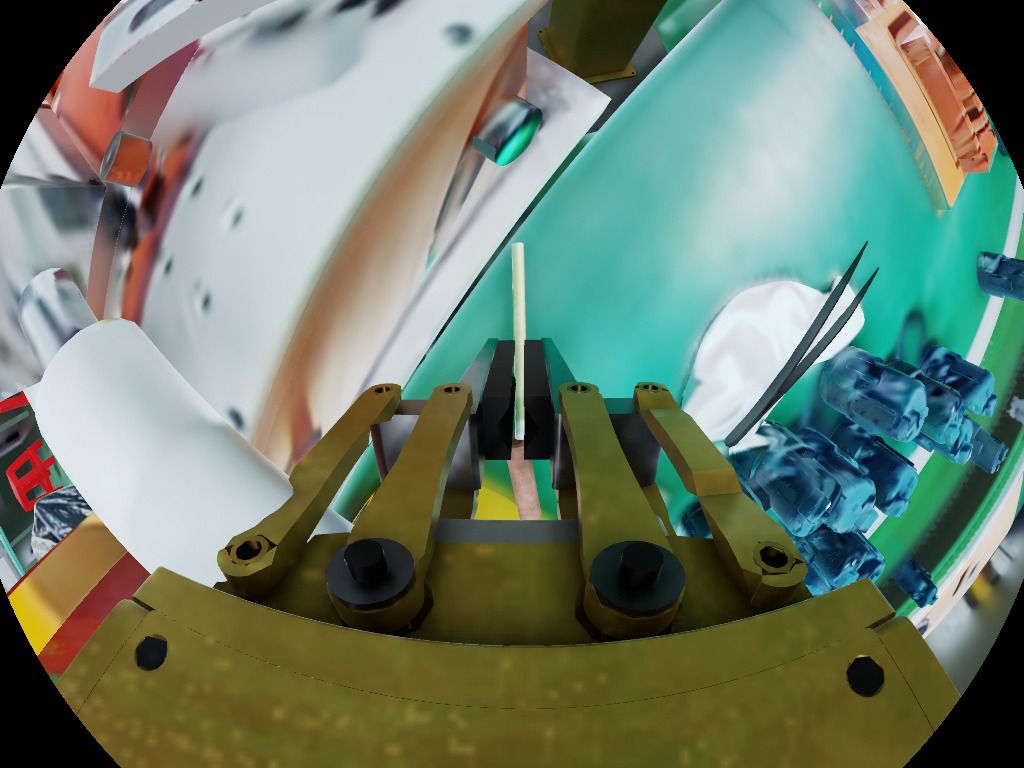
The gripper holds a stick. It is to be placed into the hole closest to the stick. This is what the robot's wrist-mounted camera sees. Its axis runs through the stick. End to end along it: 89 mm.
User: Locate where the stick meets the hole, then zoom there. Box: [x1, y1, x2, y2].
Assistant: [470, 360, 570, 460]
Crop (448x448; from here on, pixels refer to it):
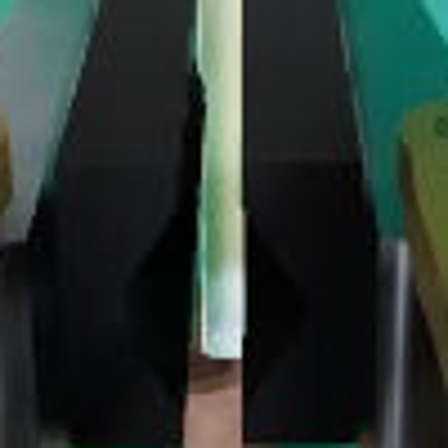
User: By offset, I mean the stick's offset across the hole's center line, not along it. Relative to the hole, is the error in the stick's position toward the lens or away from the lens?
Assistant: Toward the lens
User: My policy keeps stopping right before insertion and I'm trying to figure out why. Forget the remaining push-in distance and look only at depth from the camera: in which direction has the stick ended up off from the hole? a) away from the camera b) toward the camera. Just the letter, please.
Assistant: b
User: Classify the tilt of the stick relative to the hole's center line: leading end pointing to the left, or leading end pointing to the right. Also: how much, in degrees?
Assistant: 9.4° left
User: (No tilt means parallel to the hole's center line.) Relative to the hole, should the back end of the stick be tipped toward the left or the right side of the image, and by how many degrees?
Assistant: Toward the left side, 9.4 degrees
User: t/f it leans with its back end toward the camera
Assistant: false
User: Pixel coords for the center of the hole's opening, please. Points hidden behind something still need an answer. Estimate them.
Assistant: [205, 367]
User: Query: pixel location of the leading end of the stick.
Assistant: [229, 349]
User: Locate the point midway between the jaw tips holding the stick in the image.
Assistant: [224, 13]
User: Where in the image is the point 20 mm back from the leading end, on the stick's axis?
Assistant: [226, 164]
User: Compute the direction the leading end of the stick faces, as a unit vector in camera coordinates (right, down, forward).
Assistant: [0.02, 0.98, 0.21]
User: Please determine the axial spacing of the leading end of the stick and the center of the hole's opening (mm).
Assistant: 2.6
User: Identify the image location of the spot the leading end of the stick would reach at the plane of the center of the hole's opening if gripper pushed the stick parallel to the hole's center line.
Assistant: [233, 371]
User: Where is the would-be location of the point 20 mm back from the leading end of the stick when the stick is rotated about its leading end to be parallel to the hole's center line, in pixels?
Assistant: [195, 174]
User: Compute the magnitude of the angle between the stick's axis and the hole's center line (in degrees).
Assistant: 11.4
